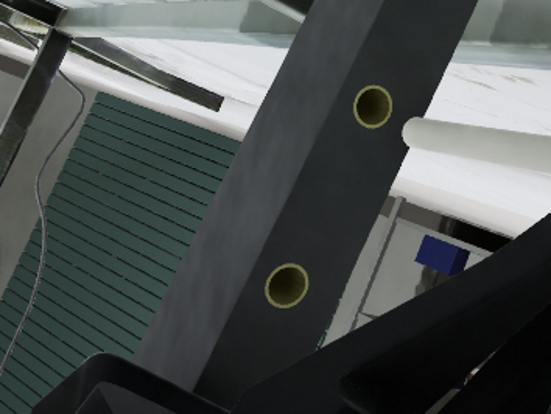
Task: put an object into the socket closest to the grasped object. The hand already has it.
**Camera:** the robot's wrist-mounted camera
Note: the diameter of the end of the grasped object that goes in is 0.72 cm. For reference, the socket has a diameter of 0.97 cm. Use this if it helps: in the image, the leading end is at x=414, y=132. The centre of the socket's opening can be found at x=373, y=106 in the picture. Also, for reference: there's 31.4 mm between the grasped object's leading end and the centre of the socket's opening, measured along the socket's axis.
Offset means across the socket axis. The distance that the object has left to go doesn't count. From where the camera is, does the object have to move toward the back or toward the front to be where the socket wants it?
back
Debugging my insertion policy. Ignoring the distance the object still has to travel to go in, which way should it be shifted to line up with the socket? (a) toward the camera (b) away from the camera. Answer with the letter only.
b
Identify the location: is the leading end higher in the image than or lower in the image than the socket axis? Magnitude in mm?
4.1 mm lower
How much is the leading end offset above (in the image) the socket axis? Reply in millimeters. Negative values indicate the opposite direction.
-4.1
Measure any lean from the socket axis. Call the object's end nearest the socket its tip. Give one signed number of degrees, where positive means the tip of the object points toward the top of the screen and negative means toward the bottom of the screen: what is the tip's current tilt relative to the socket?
-2
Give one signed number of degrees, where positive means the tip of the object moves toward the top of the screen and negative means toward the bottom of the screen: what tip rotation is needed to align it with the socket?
2
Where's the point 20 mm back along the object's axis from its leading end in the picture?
x=465, y=140
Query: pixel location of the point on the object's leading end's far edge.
x=427, y=134
